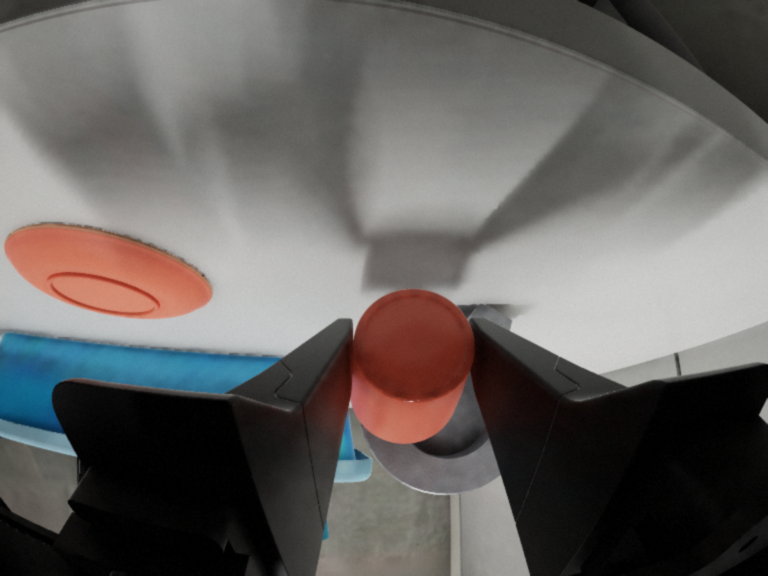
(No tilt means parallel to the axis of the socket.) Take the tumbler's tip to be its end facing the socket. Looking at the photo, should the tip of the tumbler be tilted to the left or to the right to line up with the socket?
To the left.
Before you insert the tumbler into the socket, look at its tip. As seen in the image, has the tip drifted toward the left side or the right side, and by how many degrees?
The right side, 2 degrees
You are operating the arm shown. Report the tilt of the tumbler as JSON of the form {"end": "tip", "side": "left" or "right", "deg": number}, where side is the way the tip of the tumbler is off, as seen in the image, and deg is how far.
{"end": "tip", "side": "right", "deg": 2}
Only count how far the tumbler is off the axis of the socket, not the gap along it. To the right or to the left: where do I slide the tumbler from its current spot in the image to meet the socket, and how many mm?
To the right, 21.9 mm
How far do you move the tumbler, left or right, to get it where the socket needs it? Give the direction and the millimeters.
21.9 mm right
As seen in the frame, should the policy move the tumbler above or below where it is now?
Below
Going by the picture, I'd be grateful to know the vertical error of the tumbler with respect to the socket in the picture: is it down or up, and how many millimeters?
Up, 6.1 mm
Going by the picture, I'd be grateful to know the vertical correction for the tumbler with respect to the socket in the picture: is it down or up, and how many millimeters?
Down, 6.1 mm
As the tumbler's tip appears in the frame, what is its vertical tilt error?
Tip tilted down
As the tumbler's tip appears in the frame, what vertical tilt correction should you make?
Tip tilted up
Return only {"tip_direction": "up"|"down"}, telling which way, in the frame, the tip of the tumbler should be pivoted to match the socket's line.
{"tip_direction": "up"}
